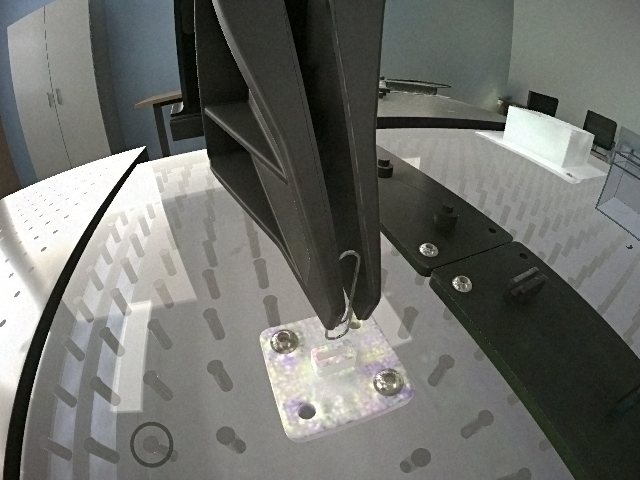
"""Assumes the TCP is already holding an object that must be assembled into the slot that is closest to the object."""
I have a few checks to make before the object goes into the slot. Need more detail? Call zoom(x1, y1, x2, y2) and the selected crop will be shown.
zoom(280, 260, 400, 380)
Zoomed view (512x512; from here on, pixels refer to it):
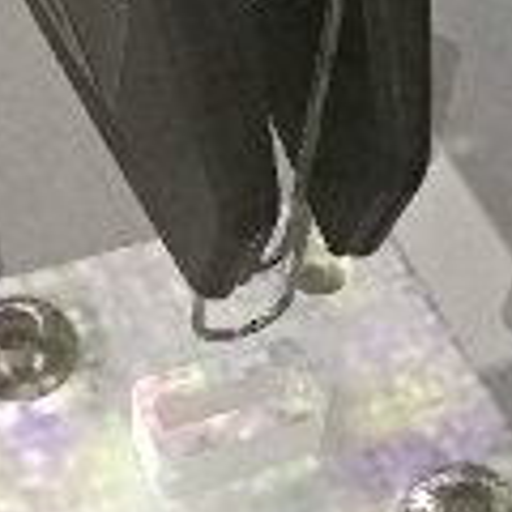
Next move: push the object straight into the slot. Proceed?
No. Tilt the object's upper end 3° to the left and 3° away from the viewer, pivoting on its lower end. Move the object 0.47 cm toward the viewer. Then push it straight in.
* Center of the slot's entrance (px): (229,396)
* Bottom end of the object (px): (238,335)
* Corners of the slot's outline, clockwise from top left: (155,403), (289,362), (302,388), (166,430)
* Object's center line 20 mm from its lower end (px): (269,155)
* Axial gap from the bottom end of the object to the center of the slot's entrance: 0.07 cm
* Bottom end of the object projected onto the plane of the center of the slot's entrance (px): (238,341)
